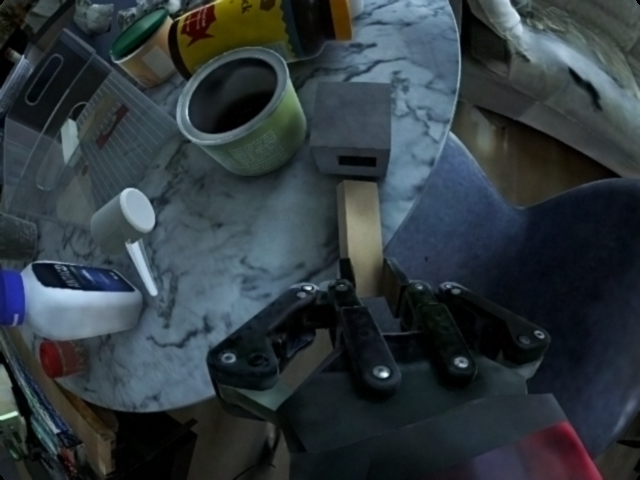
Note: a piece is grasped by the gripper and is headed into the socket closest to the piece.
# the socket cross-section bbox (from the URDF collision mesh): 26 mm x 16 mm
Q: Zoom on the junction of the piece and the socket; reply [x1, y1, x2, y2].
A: [250, 120, 500, 370]
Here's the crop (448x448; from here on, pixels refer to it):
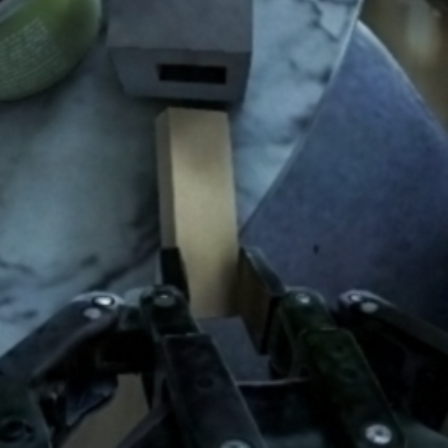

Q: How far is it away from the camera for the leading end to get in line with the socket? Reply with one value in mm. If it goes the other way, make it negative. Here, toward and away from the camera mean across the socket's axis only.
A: -7.8

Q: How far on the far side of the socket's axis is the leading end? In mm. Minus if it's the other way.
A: 7.8

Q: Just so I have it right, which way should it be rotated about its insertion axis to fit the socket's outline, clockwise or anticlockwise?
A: Anticlockwise

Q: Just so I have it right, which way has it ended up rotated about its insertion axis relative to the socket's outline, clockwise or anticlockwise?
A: Clockwise

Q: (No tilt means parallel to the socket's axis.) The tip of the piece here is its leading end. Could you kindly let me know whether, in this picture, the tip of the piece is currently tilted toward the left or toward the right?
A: The tip is tilted toward the left.

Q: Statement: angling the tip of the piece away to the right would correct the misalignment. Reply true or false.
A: true

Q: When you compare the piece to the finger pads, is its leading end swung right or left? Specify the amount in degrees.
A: 3.3 degrees left

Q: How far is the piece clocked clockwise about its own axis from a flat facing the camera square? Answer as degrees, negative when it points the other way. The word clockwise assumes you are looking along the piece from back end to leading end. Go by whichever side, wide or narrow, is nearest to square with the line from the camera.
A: 25.0

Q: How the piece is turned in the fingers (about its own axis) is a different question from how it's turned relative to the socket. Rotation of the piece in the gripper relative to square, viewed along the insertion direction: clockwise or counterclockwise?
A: Clockwise

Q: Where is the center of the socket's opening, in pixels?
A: x=191, y=74

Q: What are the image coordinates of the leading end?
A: x=190, y=115

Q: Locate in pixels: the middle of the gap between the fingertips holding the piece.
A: x=204, y=270

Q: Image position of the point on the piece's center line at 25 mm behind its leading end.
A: x=195, y=179

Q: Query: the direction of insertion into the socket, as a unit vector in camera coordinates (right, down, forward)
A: [0.10, -0.99, 0.12]

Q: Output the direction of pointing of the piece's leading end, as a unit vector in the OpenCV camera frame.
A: [-0.04, -0.99, 0.13]

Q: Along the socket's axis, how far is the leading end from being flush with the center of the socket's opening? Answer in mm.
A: 13.6 mm

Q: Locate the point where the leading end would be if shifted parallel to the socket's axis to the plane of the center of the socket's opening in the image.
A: x=193, y=82
